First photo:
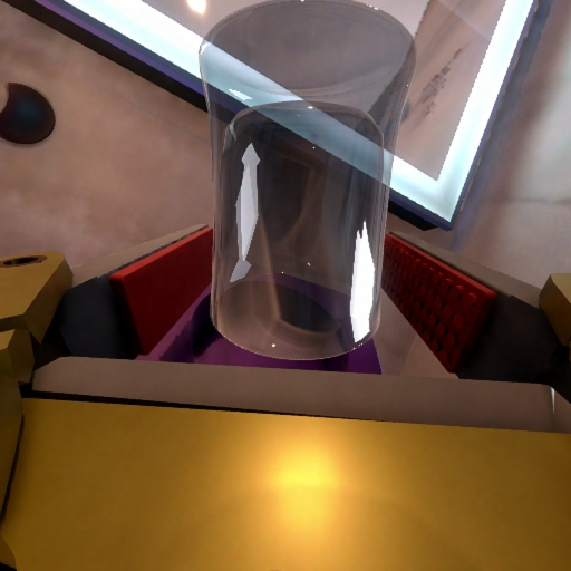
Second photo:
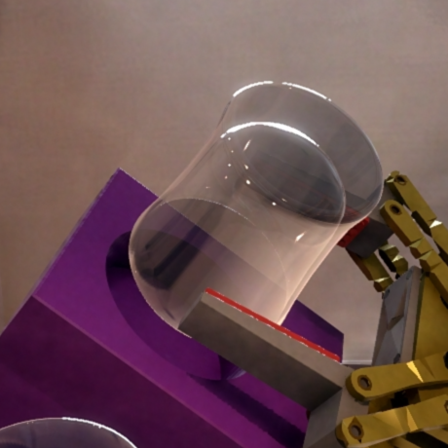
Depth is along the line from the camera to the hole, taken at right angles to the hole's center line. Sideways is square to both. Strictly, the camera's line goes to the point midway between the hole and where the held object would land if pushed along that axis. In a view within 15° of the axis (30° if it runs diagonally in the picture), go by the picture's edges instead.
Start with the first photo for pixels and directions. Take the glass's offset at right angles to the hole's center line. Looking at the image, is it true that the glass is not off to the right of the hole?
No
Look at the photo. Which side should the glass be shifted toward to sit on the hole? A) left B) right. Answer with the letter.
A
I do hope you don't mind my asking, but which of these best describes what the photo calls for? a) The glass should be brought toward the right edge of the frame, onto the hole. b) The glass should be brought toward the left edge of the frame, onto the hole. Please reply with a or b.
b
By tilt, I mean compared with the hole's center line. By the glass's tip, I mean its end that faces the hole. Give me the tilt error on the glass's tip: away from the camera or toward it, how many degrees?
Toward the camera, 6°
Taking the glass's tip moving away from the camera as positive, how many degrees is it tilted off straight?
-6°
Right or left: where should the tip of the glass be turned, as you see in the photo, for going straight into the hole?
left
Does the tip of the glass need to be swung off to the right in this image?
No.
